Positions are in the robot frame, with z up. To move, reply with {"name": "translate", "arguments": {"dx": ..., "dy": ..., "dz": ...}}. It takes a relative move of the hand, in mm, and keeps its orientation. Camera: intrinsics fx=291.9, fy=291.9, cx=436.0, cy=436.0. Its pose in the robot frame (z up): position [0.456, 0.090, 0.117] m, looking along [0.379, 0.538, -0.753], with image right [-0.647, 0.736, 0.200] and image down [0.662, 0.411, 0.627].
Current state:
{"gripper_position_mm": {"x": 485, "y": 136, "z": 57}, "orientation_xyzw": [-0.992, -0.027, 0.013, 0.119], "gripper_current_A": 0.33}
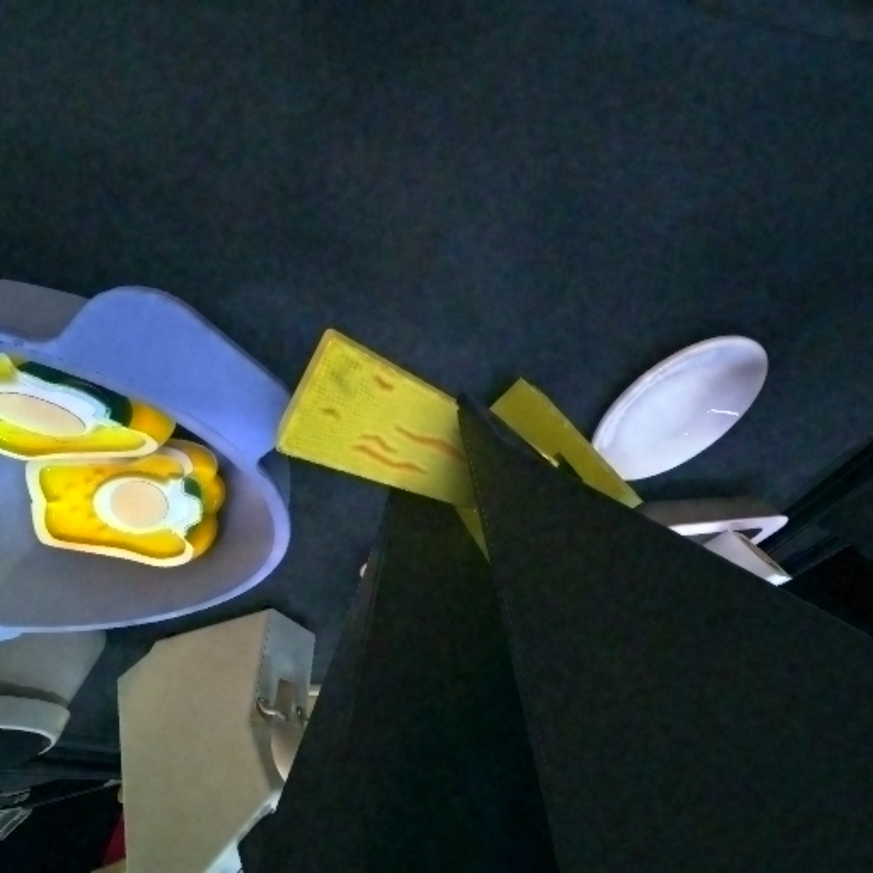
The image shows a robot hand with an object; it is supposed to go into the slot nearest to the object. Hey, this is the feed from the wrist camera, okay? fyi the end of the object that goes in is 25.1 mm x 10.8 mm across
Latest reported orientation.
[-0.992, -0.027, 0.013, 0.119]

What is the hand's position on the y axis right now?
136
